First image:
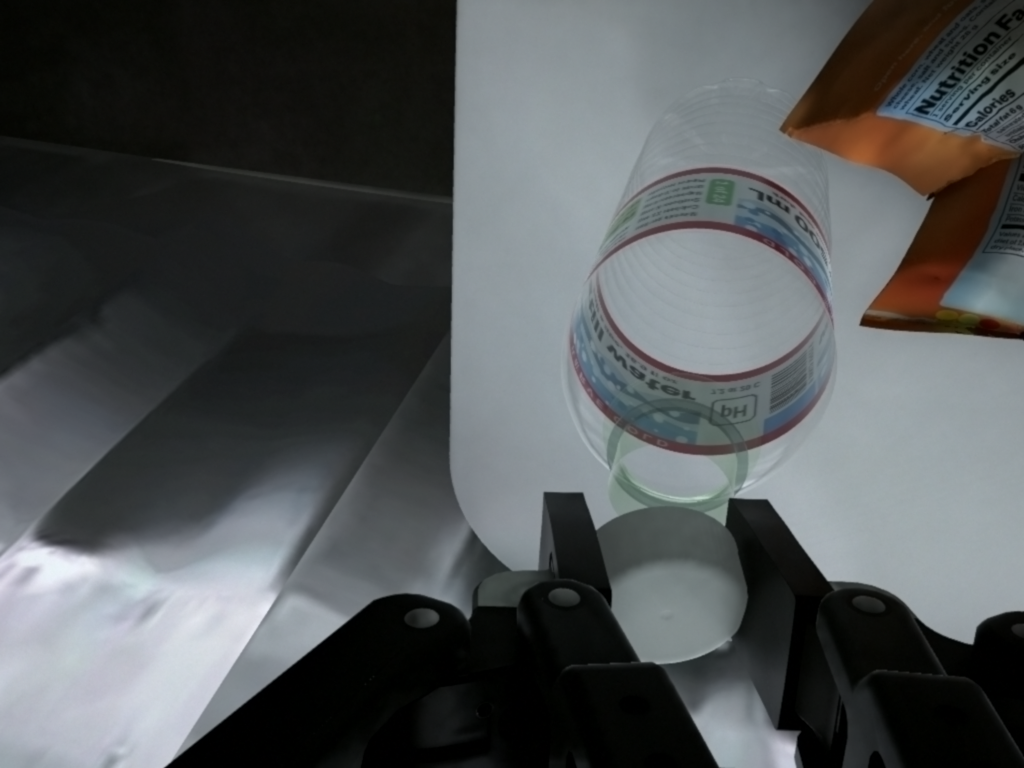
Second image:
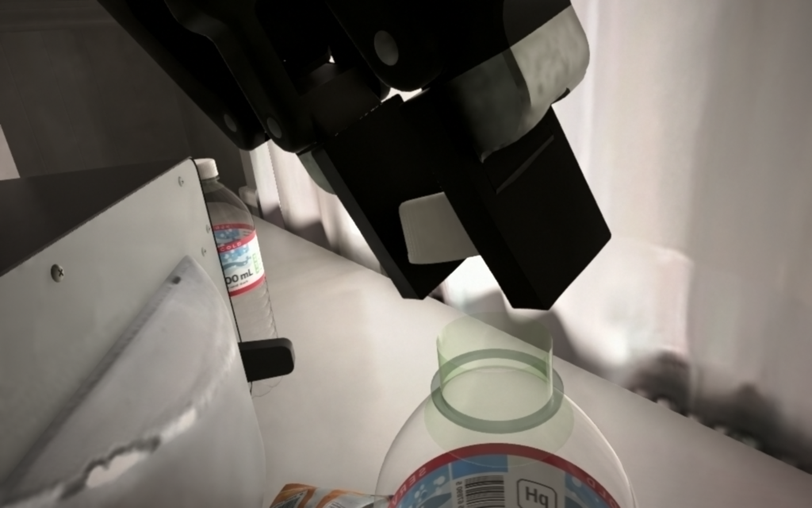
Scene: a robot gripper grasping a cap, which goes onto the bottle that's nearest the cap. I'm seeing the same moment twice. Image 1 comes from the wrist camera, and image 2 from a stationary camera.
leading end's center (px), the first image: x=657, y=563
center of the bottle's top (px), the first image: x=675, y=460
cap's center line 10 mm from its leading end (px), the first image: x=665, y=609
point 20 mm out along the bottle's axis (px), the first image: x=662, y=525
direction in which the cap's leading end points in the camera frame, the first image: [-0.02, -0.60, 0.80]
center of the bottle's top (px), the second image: x=495, y=383
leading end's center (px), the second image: x=479, y=245
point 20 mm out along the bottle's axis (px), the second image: x=492, y=300
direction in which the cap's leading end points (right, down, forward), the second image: [0.23, 0.97, 0.11]
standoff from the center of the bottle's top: 32.7 mm
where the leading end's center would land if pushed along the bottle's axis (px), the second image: x=486, y=387
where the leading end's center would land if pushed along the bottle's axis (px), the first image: x=679, y=451
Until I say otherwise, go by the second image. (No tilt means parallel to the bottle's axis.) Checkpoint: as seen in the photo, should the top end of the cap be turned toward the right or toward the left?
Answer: right
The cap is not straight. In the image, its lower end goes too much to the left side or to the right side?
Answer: right
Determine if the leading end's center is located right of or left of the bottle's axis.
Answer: left
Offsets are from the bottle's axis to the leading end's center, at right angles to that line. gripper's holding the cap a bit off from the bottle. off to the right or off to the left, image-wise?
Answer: to the left
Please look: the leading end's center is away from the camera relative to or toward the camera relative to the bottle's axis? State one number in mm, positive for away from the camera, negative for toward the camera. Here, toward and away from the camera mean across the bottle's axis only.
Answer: -1.5
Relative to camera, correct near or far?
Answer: Far
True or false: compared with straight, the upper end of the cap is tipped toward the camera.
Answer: False
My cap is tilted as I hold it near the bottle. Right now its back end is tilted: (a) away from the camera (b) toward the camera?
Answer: a
